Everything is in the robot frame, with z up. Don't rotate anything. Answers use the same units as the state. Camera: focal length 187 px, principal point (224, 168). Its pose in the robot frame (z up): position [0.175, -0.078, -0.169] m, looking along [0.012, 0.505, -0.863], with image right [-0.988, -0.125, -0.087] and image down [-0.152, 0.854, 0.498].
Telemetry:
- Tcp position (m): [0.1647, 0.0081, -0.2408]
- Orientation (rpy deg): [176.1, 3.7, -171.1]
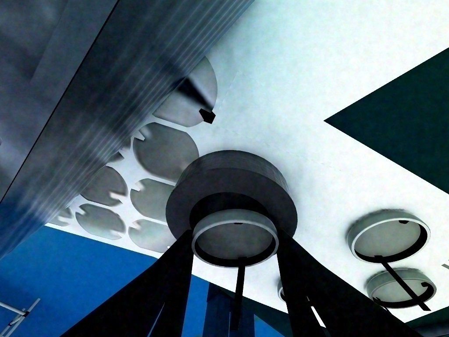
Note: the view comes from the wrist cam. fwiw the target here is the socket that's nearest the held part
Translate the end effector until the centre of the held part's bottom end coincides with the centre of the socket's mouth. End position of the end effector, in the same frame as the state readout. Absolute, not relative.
[0.1678, 0.0085, -0.2469]
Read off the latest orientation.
[176.1, 3.7, -171.1]
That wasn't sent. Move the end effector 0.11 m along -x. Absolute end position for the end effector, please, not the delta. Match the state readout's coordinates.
[0.0547, 0.0081, -0.2408]
